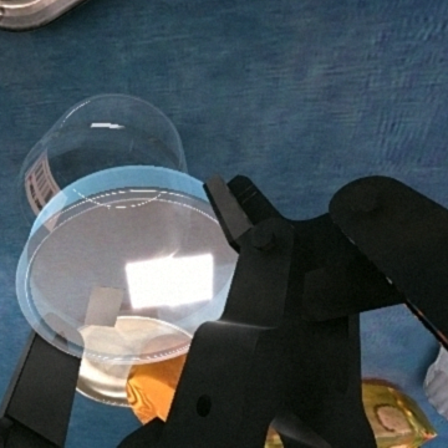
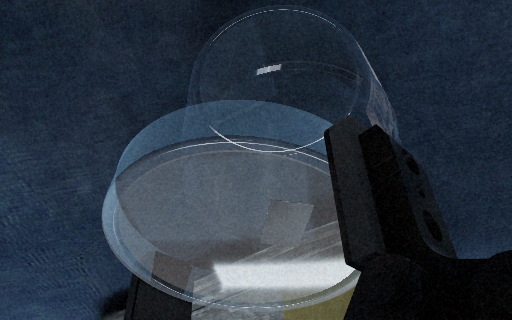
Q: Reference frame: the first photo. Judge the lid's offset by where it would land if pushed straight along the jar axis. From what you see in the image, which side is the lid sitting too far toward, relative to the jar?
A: The right
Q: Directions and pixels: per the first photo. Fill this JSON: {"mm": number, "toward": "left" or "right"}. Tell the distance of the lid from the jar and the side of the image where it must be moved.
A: {"mm": 17.6, "toward": "left"}
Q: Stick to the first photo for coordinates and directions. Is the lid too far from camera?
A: Yes
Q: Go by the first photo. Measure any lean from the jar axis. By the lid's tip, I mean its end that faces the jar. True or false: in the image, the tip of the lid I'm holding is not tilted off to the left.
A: False
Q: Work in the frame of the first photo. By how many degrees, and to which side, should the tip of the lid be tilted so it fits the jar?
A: 6° to the right
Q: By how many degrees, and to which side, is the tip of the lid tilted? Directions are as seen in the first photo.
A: 6° to the left
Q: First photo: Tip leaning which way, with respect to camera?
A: Away from the camera.
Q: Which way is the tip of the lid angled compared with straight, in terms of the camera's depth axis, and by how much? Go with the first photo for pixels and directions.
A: Away from the camera, 3°
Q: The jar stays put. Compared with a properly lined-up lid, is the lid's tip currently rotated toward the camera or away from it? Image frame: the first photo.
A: The tip is rotated 3° away from the camera.
